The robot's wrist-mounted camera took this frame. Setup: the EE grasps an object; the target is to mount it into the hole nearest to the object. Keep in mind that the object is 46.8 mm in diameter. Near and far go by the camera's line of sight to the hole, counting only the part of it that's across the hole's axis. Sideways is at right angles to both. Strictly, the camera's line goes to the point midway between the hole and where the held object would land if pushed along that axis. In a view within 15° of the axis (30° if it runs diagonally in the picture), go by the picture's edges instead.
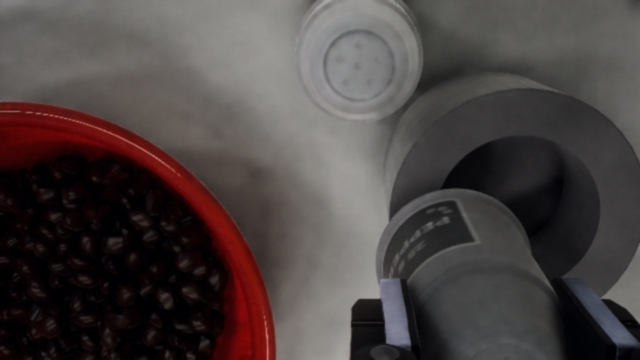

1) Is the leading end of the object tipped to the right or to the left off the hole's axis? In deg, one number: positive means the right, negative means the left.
-1.1

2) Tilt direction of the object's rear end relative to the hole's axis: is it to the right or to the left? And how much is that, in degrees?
right, 1.1 degrees

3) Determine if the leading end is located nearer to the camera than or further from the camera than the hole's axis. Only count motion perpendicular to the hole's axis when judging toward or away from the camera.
further

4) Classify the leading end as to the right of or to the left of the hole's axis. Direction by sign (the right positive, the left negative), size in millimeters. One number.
-23.8
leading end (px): (452, 261)
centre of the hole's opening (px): (516, 215)
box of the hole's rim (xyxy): [435, 136, 600, 290]
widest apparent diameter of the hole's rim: 167 px
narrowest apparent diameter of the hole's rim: 153 px
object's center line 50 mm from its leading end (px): (484, 336)
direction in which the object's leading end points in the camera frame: [0.04, -0.23, 0.97]
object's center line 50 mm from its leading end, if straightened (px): (481, 340)
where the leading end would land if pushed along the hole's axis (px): (449, 255)
